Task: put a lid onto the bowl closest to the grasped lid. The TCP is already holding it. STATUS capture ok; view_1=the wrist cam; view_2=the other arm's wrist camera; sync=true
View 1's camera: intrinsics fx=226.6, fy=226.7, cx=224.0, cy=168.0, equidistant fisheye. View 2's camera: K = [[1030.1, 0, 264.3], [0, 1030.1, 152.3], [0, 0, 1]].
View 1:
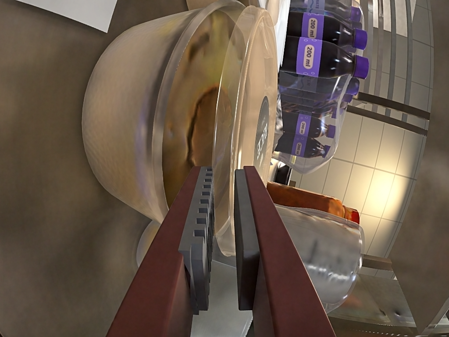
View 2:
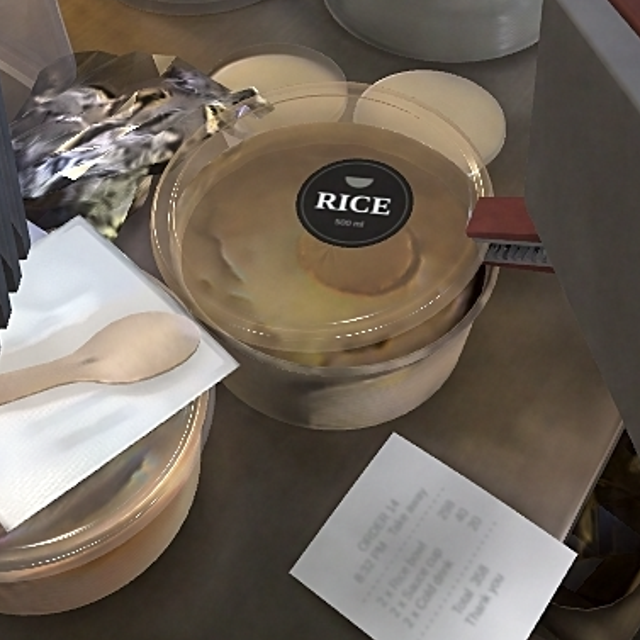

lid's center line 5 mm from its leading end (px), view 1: (262,133)
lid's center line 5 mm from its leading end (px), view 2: (318,197)

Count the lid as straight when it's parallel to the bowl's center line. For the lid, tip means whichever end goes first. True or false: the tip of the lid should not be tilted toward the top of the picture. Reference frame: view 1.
False

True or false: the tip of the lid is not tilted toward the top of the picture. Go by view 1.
True
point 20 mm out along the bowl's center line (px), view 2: (333,201)
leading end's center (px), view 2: (319,205)

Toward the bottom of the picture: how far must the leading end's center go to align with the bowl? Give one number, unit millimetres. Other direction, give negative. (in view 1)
-1.6

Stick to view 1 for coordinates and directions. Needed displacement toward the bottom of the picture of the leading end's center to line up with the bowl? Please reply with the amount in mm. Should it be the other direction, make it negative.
-1.6
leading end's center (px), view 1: (254,132)
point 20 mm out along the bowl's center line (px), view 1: (268,132)
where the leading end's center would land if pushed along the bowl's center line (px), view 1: (238,129)
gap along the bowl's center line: 10.5 mm
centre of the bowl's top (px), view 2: (332,231)
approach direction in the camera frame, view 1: [-0.92, -0.23, 0.32]

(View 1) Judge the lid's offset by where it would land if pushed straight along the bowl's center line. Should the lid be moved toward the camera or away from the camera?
toward the camera

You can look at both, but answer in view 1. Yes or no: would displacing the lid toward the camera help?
Yes
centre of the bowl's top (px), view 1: (235,126)

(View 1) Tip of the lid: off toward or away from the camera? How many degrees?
Toward, 4°
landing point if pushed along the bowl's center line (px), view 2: (319,221)
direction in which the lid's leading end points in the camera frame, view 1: [-0.95, -0.14, 0.27]

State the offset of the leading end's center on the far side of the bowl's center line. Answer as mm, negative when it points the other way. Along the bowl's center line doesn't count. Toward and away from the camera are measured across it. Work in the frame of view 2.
6.1

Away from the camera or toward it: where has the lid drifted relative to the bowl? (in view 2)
Away from it
